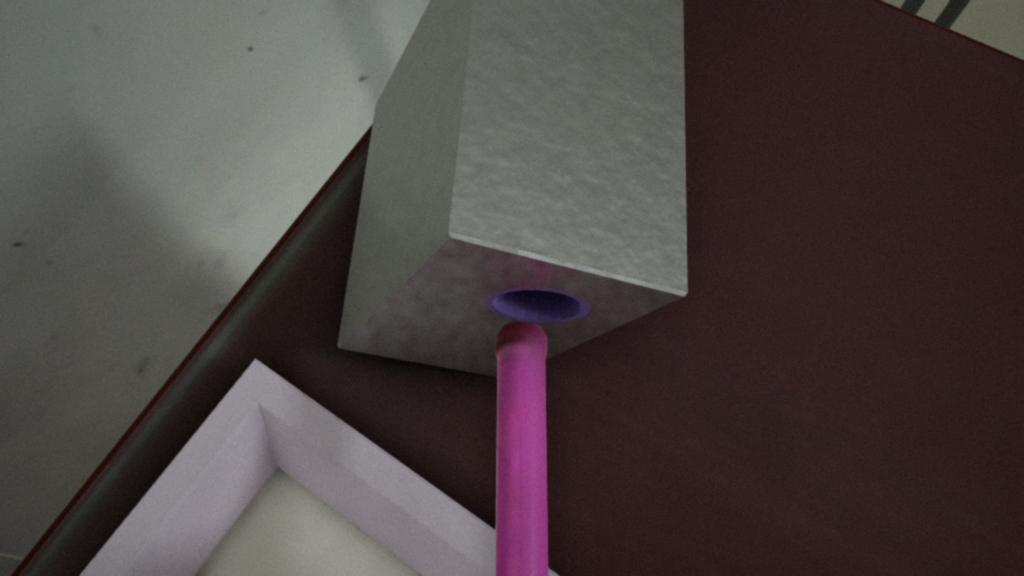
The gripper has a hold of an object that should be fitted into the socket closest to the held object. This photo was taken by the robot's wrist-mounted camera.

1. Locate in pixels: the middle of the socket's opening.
[537, 306]
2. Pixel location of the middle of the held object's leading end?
[521, 328]
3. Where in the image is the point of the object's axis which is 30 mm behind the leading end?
[521, 535]
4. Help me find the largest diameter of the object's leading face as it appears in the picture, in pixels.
51 px
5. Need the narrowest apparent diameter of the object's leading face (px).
16 px
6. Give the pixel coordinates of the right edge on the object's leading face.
[546, 328]
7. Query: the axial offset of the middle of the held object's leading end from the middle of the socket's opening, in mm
3 mm
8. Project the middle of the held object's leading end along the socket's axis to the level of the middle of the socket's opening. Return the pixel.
[522, 309]
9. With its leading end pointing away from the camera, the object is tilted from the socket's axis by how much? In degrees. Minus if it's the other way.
0
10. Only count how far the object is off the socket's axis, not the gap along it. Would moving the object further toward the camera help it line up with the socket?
Yes
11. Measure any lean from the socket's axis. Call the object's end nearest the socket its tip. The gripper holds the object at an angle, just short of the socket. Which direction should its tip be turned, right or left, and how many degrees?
Right, 4 degrees
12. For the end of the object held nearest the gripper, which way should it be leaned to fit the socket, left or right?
left
